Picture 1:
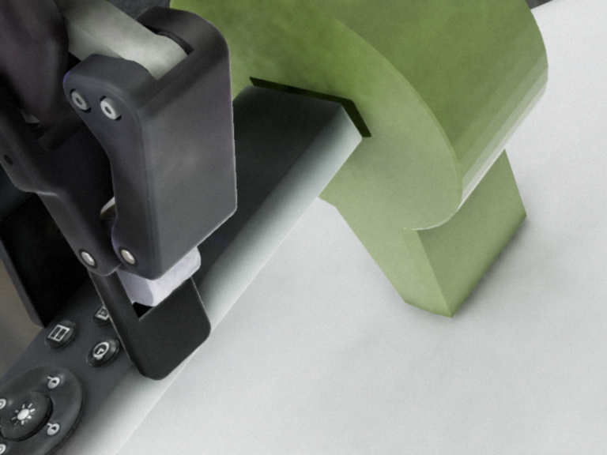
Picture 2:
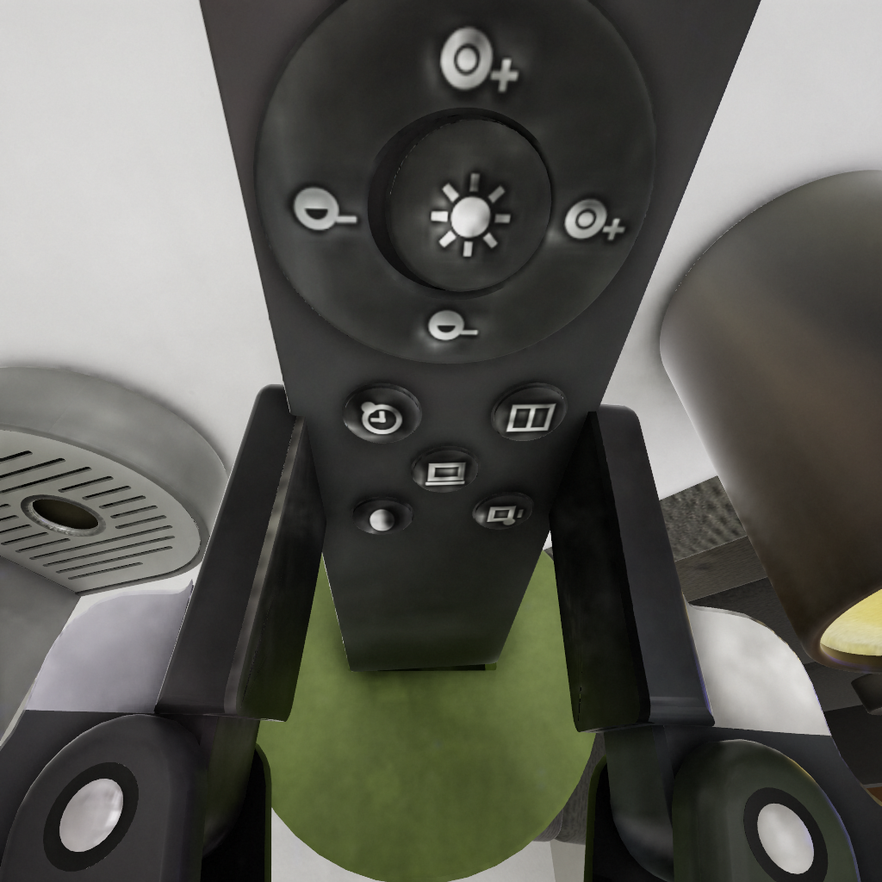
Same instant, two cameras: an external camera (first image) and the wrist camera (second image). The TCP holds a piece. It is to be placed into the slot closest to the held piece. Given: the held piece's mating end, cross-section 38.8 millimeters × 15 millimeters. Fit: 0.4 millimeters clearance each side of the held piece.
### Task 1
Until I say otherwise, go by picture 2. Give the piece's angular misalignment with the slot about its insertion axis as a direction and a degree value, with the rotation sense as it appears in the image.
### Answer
anticlockwise 3 deg
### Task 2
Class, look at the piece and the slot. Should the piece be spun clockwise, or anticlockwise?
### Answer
clockwise
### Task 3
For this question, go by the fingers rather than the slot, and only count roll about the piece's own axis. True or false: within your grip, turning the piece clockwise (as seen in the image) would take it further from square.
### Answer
False
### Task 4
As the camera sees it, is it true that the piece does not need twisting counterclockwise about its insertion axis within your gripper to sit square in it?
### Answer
Yes
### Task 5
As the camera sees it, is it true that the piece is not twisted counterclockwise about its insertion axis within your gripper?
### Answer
No
